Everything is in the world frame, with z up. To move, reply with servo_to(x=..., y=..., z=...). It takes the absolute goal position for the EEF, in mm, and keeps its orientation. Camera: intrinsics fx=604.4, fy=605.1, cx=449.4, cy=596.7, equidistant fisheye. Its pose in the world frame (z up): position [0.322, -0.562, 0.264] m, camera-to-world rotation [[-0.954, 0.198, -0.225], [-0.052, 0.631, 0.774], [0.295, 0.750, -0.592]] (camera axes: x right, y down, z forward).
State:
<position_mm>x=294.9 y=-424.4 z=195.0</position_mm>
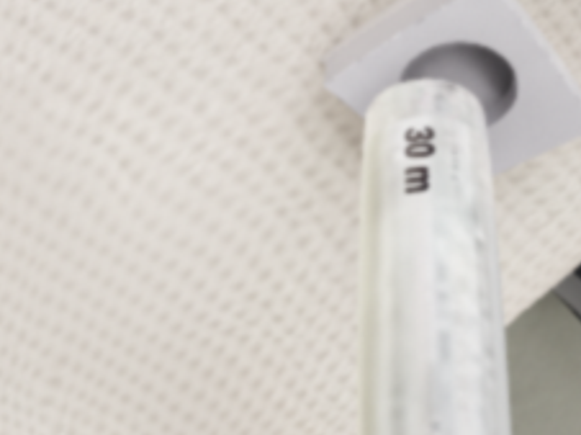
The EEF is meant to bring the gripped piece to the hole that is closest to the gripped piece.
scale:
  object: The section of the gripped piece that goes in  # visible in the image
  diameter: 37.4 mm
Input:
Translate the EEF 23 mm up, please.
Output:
servo_to(x=294.9, y=-424.4, z=218.0)
